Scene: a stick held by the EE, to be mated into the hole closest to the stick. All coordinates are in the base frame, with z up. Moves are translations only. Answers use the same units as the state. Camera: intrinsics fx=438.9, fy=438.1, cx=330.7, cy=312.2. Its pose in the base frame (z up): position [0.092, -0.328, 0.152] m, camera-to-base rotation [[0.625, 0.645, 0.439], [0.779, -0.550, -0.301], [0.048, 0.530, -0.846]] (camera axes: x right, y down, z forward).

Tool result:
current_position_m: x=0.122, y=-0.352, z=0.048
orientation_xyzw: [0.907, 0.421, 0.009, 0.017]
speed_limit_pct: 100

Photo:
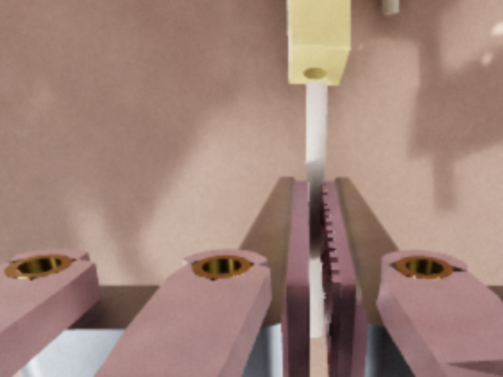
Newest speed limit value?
100%
